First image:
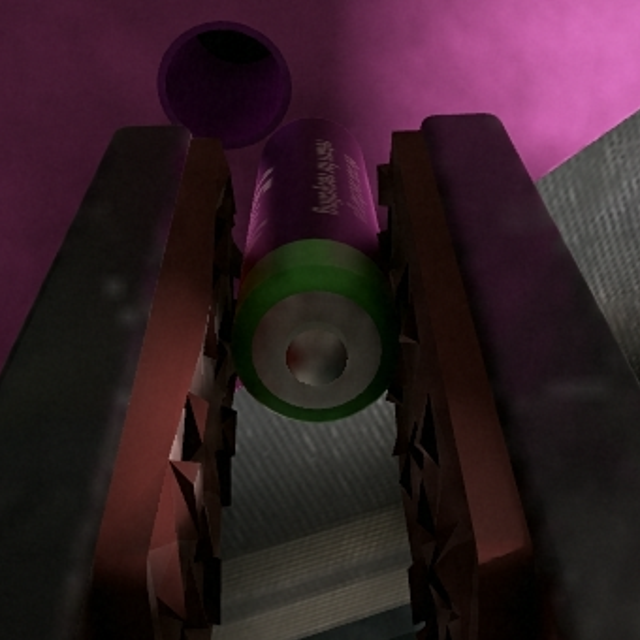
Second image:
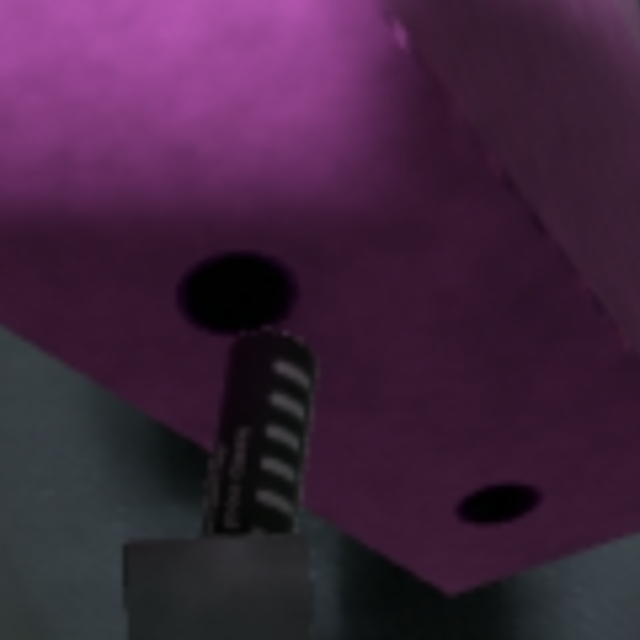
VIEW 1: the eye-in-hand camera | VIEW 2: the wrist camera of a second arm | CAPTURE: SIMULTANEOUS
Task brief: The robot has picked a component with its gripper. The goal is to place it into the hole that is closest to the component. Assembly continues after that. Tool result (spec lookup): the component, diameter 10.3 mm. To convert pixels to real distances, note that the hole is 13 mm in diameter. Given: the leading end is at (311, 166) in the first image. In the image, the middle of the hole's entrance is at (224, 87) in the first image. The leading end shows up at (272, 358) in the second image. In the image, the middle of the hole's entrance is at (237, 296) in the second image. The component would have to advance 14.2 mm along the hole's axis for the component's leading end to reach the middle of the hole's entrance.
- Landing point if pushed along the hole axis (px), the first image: (312, 113)
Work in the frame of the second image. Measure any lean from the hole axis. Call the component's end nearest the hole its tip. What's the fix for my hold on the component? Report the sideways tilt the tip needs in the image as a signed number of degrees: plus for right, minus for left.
-10°
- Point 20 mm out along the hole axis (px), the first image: (207, 163)
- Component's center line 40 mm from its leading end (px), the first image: (315, 329)
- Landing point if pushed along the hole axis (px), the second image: (266, 234)
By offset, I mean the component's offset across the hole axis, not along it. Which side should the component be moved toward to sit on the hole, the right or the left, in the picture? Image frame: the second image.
left
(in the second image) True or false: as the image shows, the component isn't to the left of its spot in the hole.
True
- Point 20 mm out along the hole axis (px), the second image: (245, 459)
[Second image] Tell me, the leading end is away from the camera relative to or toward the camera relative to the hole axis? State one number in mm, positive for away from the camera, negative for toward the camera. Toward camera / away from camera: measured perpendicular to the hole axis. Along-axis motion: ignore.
-9.5
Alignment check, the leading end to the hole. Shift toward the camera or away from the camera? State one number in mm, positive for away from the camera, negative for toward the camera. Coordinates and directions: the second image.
9.5
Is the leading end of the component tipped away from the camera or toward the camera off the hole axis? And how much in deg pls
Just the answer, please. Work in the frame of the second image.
Away, 1 deg
